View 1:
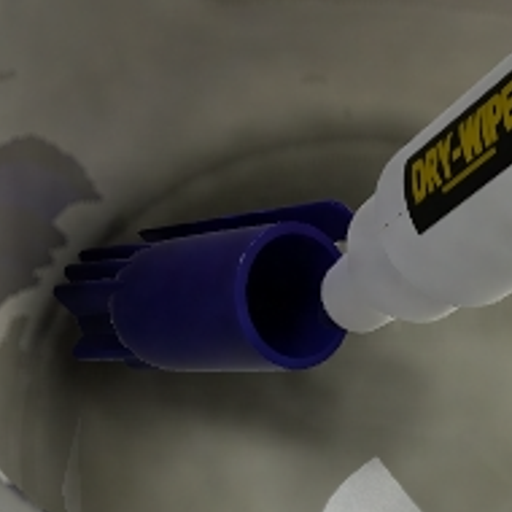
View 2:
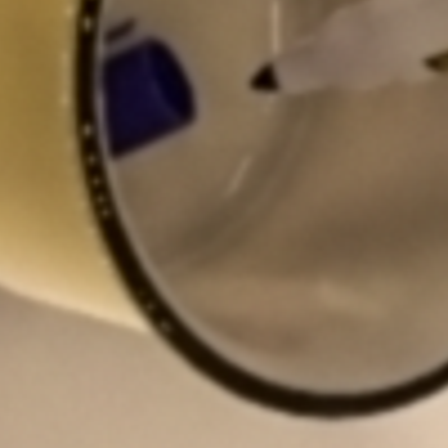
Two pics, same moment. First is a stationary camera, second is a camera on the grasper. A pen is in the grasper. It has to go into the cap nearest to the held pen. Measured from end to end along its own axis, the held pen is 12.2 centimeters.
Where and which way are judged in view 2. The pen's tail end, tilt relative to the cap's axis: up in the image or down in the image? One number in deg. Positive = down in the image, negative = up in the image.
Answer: 5
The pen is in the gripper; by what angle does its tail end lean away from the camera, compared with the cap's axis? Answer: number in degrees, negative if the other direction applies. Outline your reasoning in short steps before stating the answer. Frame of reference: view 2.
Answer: If it were straight, the pen would be seen about 72° from end-on
It's seen about 53° from end-on
Its tail end leans 72 - 53 = 19° towards the camera, so its leading end points away from the camera
So: -19
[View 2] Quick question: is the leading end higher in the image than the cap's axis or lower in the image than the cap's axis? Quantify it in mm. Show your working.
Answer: Leading end at (251, 85), cap at (171, 80)
Gap along the axis ≈ 11.5 mm
Pushed straight in, it lands at (187, 115)
Its miss has a component of 38.7 px down in the image
Scale that way ≈ 6.35 px/mm
Offset = 38.7 / 6.35 = 6.1 mm
So: Lower, 6.1 mm
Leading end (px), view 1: (326, 319)
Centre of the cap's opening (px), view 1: (297, 295)
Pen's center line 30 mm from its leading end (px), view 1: (464, 215)
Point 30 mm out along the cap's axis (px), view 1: (493, 279)
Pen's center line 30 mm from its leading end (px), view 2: (407, 30)
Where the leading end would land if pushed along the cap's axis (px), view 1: (257, 323)
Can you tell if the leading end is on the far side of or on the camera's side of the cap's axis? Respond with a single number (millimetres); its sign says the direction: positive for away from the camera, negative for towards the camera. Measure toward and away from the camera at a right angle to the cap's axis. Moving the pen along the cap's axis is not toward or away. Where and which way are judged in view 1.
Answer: -5.5
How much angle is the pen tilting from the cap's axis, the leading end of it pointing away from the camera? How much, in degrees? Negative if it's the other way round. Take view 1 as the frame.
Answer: 13
